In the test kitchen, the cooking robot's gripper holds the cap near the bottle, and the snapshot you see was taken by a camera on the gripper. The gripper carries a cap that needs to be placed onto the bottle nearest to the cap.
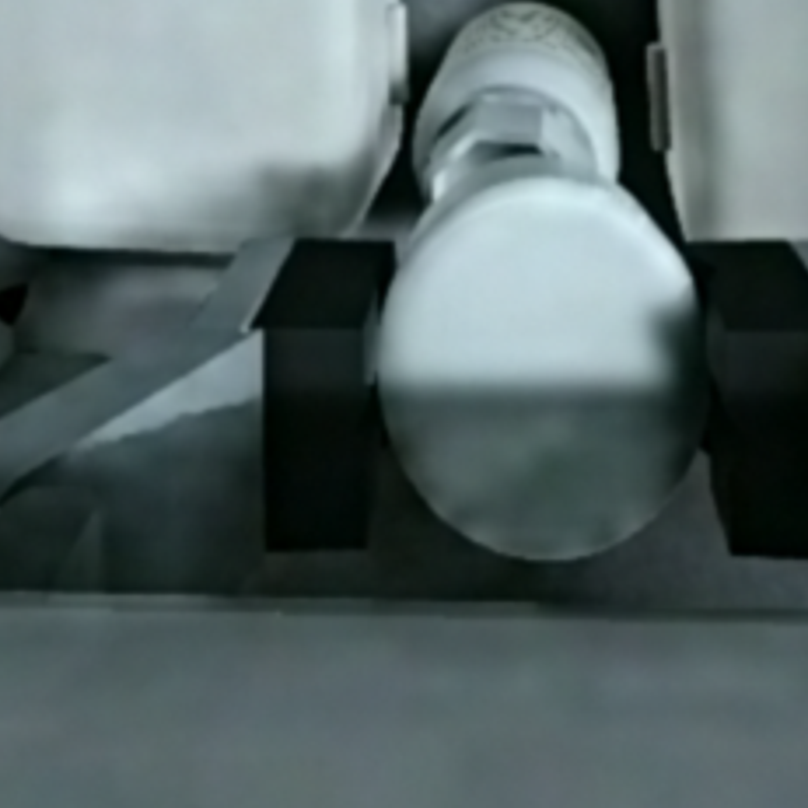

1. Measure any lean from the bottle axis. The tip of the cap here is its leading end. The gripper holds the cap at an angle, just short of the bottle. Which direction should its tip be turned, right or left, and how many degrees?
Right, 4 degrees
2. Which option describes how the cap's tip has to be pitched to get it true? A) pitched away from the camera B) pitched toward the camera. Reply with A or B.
B
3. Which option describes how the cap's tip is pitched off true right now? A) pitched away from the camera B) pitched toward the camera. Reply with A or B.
A
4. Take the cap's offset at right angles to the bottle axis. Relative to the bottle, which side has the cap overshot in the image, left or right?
Right
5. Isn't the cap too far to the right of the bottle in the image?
Yes
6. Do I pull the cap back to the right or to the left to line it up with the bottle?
left
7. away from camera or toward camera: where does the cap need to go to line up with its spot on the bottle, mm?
away from camera, 4.6 mm
